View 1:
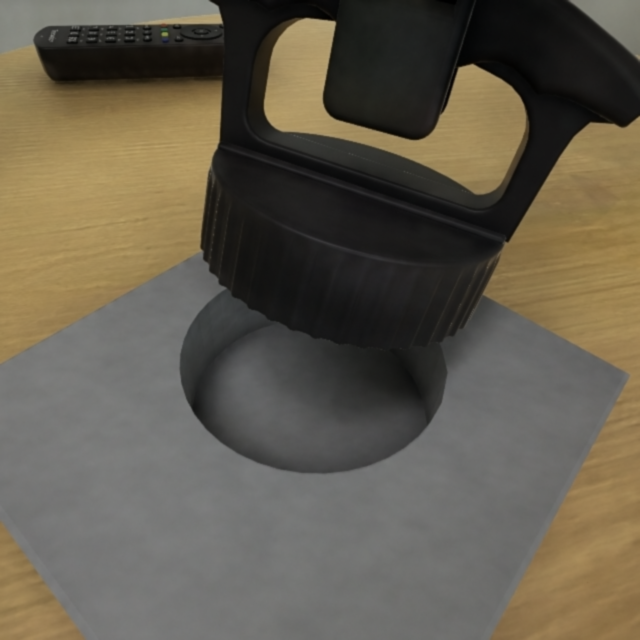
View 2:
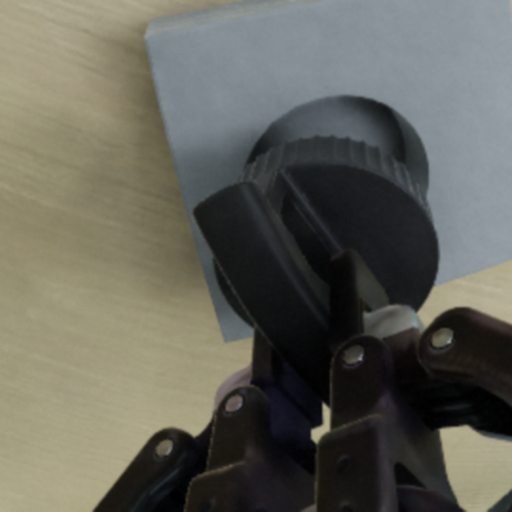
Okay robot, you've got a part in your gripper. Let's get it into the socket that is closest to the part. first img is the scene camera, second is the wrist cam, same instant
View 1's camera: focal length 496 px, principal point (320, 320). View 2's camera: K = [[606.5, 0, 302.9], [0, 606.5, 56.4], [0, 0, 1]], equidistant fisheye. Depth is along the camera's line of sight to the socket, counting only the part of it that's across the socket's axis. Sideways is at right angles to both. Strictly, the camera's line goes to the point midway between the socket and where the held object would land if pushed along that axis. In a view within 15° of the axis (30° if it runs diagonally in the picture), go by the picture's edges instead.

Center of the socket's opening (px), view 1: (315, 351)
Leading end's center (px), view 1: (340, 261)
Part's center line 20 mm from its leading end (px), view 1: (362, 186)
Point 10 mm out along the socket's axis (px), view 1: (317, 326)
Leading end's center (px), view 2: (326, 232)
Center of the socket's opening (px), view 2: (337, 189)
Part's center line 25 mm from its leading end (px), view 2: (325, 273)
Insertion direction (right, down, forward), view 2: [-0.20, -0.18, 0.96]
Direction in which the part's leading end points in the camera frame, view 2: [0.04, -0.21, 0.98]
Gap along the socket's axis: 23.6 mm
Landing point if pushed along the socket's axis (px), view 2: (310, 203)
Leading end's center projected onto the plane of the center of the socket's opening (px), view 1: (332, 325)
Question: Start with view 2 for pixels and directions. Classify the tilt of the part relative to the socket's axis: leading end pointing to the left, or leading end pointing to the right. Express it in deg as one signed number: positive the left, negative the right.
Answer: -13.0
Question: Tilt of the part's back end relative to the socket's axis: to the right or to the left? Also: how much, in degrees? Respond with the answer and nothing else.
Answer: 13.0° left
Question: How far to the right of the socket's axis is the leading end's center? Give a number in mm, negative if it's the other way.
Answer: -11.0
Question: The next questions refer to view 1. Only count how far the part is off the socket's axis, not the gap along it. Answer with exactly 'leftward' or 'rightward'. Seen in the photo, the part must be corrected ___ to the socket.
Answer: leftward
